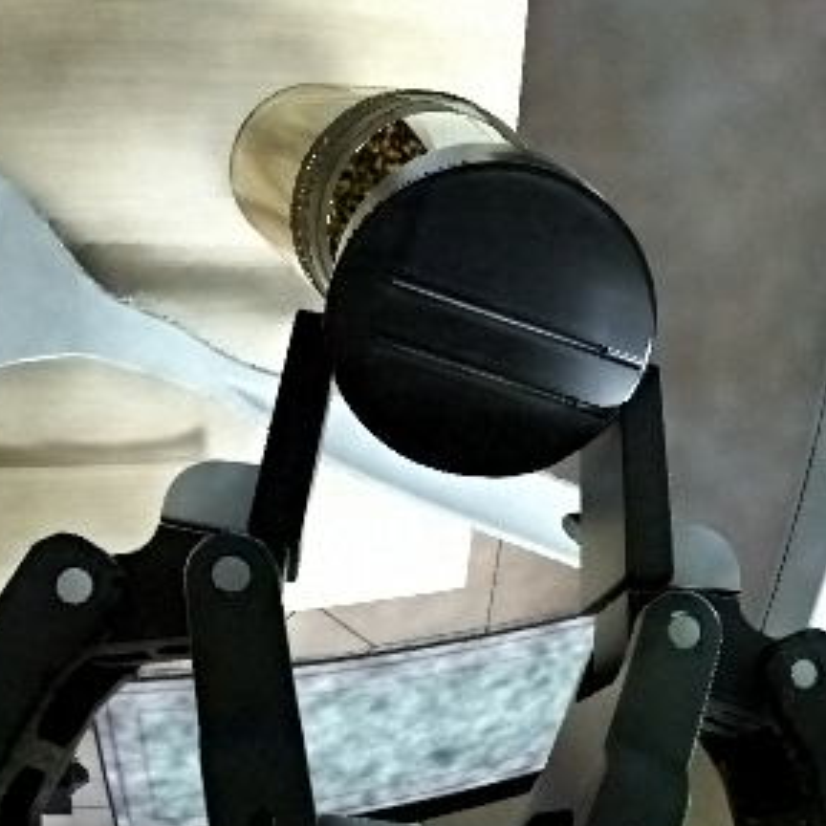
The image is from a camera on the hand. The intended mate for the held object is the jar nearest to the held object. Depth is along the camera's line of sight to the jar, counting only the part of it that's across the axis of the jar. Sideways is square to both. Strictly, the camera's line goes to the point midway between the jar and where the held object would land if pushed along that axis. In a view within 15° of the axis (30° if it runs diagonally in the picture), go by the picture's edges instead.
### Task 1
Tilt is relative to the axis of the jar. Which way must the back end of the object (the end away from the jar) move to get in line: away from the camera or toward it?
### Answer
Away from the camera
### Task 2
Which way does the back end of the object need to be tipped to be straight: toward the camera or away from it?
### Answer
The back end needs to be tipped away from the camera.
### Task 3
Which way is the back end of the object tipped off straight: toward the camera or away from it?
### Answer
The back end is tipped toward the camera.
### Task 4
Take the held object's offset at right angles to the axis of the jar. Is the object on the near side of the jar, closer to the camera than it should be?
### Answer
No
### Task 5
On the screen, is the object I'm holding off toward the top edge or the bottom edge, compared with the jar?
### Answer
bottom
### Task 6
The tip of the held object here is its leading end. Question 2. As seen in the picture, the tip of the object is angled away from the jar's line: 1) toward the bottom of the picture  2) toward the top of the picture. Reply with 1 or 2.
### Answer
2
